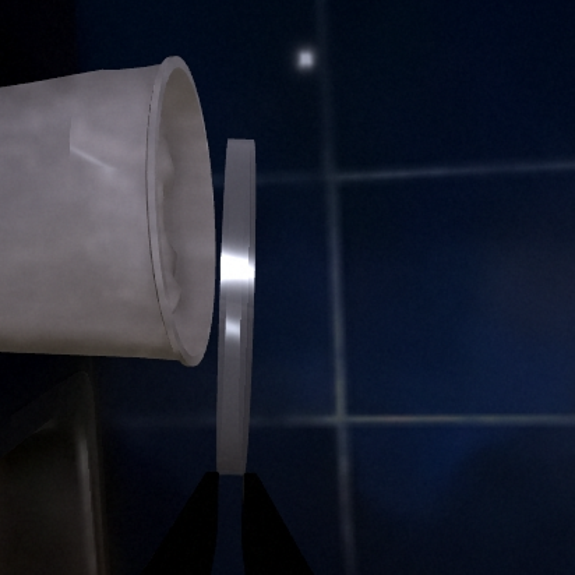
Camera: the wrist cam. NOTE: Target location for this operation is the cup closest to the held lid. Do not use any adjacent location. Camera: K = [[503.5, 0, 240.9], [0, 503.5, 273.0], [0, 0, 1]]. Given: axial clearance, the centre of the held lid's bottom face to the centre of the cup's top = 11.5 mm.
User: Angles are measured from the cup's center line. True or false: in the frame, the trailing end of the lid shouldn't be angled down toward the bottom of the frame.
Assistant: True
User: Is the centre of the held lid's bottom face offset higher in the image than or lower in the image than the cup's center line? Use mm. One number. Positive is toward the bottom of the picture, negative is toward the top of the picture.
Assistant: 33
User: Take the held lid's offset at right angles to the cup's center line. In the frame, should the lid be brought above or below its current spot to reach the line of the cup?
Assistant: Above
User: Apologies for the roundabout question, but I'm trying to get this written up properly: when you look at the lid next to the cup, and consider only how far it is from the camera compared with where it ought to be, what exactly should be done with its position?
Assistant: Move it farther from the camera
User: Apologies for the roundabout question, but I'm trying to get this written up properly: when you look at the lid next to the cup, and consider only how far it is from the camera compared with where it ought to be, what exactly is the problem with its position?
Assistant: It's too close to the camera
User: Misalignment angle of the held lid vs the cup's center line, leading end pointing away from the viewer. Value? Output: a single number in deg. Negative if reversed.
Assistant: -6
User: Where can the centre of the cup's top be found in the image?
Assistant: (193, 216)
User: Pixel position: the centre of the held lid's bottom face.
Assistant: (224, 303)
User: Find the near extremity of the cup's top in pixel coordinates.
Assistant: (154, 199)
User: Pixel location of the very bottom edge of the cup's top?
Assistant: (199, 363)
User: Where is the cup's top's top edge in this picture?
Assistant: (187, 66)
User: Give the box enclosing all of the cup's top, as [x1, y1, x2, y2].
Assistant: [154, 55, 215, 366]
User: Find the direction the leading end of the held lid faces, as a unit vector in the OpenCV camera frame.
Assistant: [-1.00, -0.03, -0.01]
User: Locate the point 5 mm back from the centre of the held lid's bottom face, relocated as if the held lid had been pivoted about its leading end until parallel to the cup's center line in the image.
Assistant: (237, 303)
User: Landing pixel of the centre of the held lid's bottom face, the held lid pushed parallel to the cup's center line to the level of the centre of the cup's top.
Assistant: (192, 304)
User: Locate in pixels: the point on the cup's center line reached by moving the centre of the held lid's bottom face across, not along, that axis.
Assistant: (223, 214)
